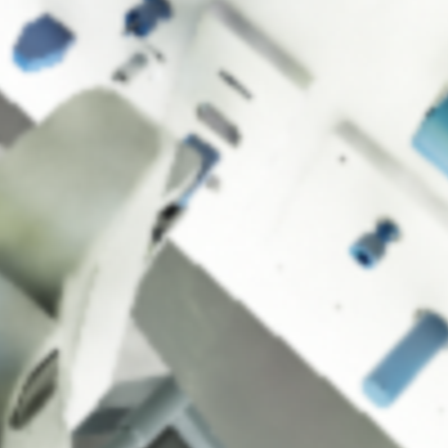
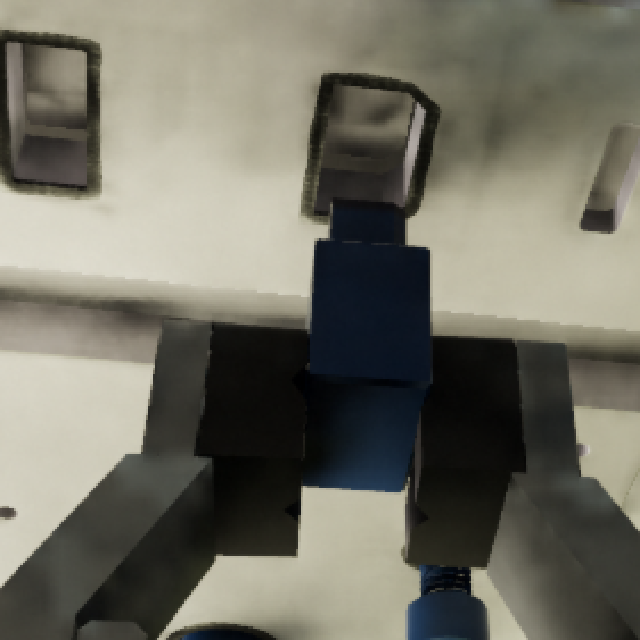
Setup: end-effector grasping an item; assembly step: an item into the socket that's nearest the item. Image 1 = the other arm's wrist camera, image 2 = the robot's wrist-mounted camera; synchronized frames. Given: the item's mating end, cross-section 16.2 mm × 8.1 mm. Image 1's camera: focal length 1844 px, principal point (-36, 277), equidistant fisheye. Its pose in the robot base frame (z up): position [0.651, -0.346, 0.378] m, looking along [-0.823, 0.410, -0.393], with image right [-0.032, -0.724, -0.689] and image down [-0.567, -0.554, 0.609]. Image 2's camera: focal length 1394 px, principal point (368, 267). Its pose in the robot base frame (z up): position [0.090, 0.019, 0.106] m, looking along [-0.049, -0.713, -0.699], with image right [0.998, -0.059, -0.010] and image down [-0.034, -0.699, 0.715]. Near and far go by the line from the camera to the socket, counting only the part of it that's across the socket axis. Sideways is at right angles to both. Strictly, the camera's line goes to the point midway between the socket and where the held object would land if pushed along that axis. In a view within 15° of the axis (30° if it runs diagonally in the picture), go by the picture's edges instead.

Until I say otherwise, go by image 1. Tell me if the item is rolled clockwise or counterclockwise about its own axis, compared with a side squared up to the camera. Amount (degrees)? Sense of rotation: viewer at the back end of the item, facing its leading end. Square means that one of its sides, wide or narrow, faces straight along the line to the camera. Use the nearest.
Can't tell exactly from this view: probably between 25 degrees clockwise and 23 degrees counterclockwise. I'd look again from closer, or from another side.

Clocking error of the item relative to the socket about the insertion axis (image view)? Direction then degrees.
CCW 2 deg

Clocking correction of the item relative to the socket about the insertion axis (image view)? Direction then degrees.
CW 2 deg

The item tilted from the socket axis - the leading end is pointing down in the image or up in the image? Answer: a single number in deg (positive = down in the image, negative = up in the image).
-6

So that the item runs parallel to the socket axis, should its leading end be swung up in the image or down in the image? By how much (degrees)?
6 degrees down

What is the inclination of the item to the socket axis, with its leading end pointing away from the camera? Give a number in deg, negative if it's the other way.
+2

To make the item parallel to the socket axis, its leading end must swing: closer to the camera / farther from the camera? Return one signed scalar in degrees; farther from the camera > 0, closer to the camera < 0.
-2

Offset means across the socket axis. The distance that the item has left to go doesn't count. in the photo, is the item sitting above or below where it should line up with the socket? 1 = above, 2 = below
2

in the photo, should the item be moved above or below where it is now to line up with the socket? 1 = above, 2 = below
1
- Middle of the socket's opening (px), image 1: (219, 125)
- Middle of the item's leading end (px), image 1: (205, 147)
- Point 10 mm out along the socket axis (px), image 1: (204, 139)
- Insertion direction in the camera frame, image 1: [0.69, -0.61, 0.39]
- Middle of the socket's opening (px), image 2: (369, 157)
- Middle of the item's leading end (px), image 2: (362, 248)
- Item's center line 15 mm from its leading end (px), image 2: (359, 360)
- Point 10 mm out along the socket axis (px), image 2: (368, 217)
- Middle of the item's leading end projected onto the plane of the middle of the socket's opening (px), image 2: (364, 174)
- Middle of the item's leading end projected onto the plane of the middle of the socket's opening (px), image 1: (224, 129)

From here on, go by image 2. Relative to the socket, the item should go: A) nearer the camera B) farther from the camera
A

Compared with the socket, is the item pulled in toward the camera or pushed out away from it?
Pushed out

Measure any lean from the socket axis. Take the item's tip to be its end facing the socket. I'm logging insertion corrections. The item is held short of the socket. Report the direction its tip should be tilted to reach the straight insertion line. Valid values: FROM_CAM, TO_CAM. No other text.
FROM_CAM

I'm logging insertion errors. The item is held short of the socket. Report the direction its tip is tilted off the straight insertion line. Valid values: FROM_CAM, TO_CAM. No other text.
TO_CAM
